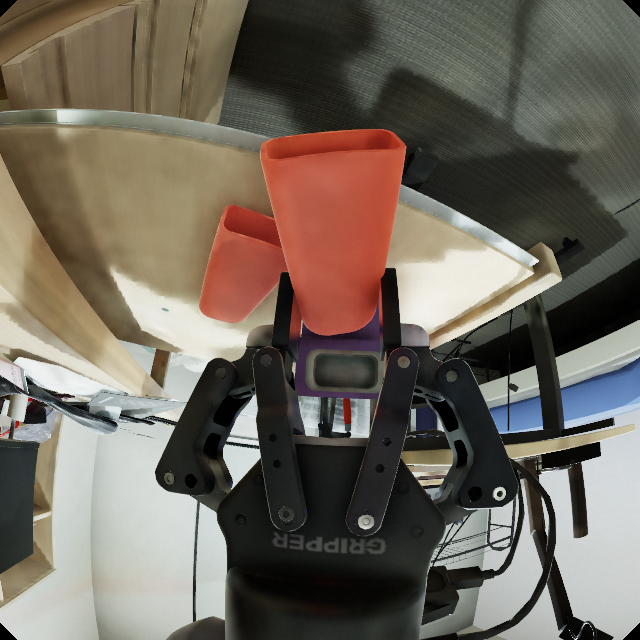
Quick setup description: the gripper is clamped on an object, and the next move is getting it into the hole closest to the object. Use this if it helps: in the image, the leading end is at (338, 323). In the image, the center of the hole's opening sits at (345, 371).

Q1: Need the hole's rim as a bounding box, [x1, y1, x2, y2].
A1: [312, 352, 378, 389]

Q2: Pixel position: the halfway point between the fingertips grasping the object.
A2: (339, 279)

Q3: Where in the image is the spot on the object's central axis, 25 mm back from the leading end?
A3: (337, 295)

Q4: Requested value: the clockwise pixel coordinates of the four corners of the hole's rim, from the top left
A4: (314, 352), (378, 355), (377, 389), (312, 386)

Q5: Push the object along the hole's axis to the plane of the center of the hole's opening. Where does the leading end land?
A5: (337, 329)

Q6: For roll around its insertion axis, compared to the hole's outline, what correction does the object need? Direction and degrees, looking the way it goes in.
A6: Clockwise 12°

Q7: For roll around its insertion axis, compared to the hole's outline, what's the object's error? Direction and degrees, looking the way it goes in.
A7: Counterclockwise 12°

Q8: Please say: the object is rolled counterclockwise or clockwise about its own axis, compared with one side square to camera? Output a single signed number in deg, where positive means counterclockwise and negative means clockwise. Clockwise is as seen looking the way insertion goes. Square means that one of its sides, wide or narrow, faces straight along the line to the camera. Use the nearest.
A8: +8

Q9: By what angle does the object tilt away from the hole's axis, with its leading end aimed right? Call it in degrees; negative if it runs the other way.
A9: +1

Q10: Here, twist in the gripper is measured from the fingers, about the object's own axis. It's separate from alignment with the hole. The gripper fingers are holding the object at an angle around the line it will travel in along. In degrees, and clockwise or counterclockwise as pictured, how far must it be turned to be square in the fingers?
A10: 11 degrees, clockwise

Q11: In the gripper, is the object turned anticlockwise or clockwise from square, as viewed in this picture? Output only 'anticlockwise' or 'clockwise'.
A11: anticlockwise

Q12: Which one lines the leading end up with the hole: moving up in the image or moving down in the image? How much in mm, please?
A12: 25.7 mm down

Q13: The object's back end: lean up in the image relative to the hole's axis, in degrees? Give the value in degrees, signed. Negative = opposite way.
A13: +22

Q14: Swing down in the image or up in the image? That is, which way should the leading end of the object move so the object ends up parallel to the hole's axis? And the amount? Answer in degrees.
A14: 22° up
